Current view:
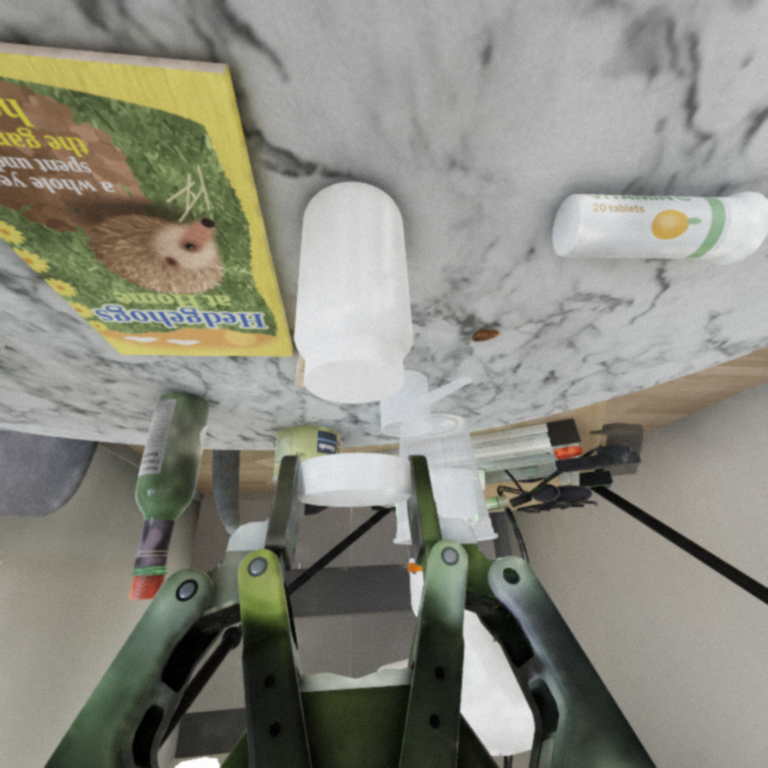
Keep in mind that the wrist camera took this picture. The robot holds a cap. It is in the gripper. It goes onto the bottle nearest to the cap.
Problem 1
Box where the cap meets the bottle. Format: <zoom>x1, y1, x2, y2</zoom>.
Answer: <zoom>260, 310, 490, 540</zoom>
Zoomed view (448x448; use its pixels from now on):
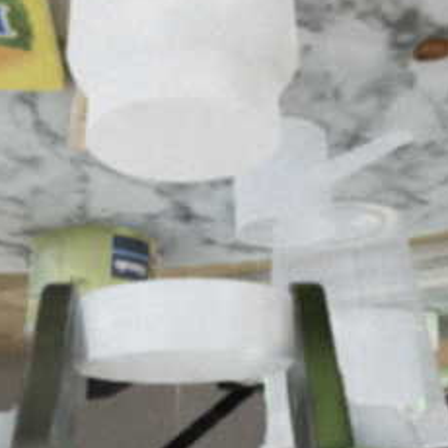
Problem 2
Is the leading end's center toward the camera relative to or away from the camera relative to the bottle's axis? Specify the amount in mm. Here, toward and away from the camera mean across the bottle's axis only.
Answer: away, 17 mm
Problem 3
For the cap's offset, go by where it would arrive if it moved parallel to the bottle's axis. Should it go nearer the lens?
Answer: Yes
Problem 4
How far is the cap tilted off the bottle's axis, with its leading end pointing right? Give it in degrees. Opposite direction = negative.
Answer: 0.4
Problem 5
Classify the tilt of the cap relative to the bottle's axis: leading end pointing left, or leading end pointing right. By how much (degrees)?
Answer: right, 0.4 degrees
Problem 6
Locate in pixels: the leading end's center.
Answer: (186, 306)
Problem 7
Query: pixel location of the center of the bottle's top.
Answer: (184, 144)
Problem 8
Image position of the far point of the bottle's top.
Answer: (184, 182)
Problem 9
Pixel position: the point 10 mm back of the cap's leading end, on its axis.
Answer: (186, 354)
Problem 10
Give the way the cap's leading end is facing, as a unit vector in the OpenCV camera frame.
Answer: [-0.03, -0.91, 0.42]
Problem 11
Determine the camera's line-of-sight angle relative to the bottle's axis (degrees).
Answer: 63.7 degrees
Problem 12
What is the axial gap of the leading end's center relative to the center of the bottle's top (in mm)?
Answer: 31 mm
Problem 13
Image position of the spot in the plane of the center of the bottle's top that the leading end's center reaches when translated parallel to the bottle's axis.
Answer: (185, 175)
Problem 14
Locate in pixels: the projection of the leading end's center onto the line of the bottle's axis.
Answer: (185, 285)
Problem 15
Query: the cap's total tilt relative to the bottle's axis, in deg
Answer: 1.3 degrees
